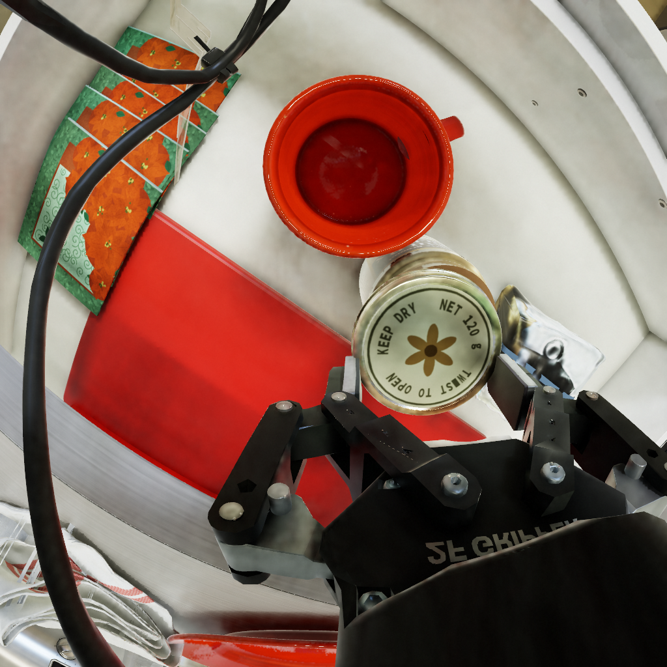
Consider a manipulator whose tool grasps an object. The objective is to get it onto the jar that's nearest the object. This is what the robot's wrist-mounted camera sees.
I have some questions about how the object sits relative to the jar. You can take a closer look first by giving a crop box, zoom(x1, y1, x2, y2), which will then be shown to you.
zoom(300, 170, 590, 460)
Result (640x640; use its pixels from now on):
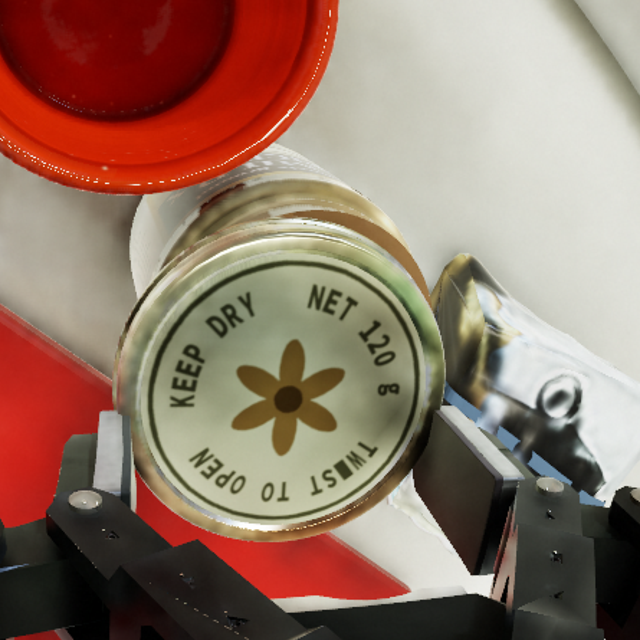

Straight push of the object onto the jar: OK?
No. Tilt the object's tail end 3° right and 5° down in the image, pivoting on its leading end. Move the object 0.0107 m right and 0.0018 m up in the image. Then guide it straight on.

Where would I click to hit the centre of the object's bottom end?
[280, 384]

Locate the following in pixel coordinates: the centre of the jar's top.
[307, 345]

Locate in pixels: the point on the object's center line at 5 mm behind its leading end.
[285, 393]

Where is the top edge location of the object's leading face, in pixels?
[296, 216]

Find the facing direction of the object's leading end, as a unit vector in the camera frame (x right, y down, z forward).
[0.06, -0.35, 0.94]

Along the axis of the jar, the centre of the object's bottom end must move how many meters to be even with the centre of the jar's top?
0.0166 m

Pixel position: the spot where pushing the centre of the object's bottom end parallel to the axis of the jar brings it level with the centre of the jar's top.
[263, 352]

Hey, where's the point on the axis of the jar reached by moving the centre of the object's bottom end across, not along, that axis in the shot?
[327, 377]
